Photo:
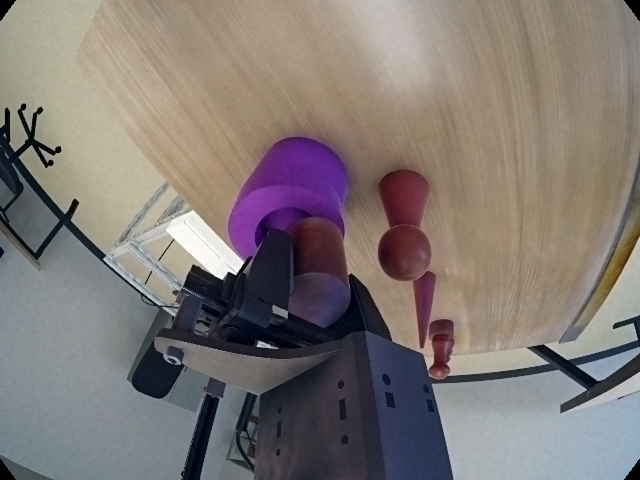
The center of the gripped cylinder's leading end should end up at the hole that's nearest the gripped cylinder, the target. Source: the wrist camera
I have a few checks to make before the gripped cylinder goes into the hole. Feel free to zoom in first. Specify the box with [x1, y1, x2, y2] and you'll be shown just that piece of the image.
[220, 160, 410, 350]
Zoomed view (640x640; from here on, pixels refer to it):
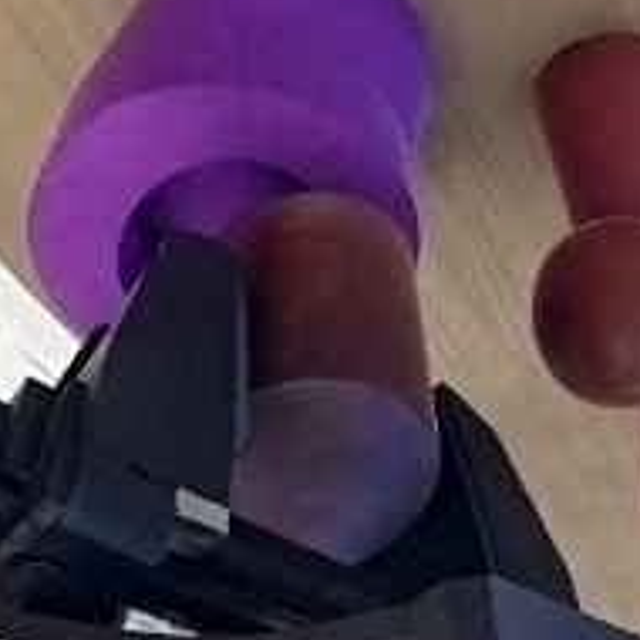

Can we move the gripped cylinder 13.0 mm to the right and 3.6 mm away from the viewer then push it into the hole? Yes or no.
No. That move goes the wrong way. Tilt the gripped cylinder's tail end 5° away from the viewer, pivoting on its leading end. Shift the gripped cylinder 13.0 mm to the left and 3.6 mm away from the viewer. Then guide it straight in.
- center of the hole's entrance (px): [221, 257]
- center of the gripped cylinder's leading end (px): [297, 298]
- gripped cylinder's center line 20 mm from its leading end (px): [296, 387]
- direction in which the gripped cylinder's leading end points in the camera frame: [-0.02, -0.60, 0.80]
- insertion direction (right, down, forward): [-0.03, -0.66, 0.75]
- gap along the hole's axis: 13.1 mm
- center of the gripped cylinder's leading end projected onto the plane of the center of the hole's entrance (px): [298, 245]
